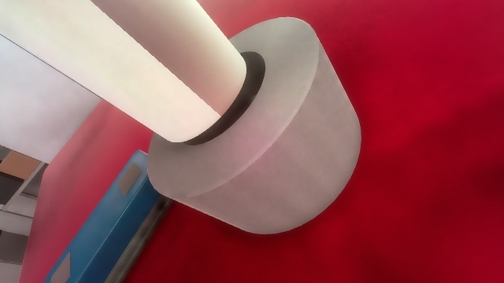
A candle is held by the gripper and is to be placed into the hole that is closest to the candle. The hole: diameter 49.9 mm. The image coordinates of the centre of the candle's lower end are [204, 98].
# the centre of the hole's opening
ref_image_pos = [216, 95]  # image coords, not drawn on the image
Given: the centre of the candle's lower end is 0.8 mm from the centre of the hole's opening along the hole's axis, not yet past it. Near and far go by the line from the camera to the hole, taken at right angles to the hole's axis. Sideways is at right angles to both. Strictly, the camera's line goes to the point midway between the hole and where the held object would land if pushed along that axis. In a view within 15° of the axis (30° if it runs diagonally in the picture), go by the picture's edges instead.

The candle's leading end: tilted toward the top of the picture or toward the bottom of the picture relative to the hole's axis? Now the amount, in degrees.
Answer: 0.7° down
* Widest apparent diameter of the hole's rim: 117 px
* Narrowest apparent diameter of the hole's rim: 54 px
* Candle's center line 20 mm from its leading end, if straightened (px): [167, 66]
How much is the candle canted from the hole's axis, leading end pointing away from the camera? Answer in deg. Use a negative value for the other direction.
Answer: -1.4
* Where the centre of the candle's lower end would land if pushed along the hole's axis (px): [205, 99]
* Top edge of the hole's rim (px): [255, 51]
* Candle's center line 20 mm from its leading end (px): [168, 65]
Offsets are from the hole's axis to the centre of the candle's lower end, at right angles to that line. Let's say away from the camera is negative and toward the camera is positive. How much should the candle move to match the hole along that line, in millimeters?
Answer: +6 mm
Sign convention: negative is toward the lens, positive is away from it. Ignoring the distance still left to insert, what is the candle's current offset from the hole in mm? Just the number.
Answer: 6
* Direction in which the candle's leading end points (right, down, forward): [0.59, 0.53, 0.61]
